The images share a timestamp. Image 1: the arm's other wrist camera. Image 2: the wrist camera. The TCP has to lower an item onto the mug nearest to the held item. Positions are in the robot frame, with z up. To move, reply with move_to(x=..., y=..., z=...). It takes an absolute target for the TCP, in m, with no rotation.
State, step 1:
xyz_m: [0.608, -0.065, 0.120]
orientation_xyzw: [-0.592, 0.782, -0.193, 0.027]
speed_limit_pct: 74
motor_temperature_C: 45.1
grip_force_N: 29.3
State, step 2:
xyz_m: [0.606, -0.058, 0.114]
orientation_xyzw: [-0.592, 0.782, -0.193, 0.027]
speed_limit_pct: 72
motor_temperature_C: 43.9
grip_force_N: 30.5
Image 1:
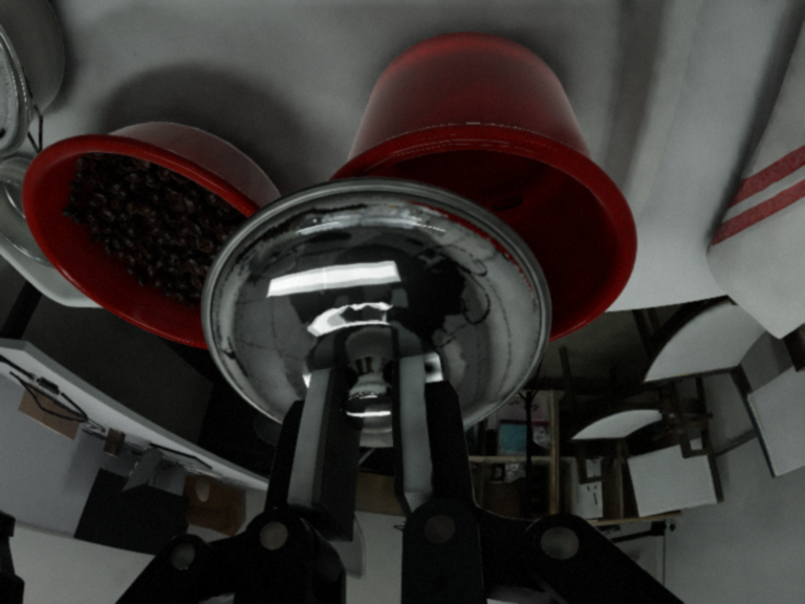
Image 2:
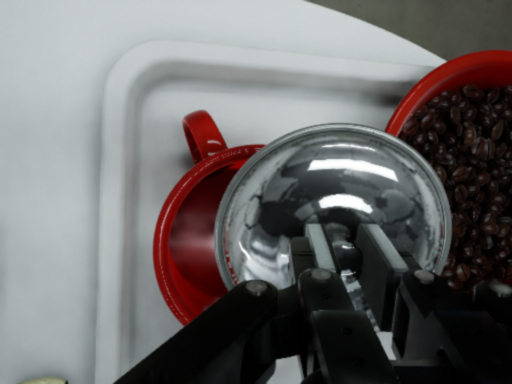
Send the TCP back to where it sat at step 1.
move_to(x=0.608, y=-0.065, z=0.120)
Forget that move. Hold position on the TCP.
move_to(x=0.606, y=-0.058, z=0.114)
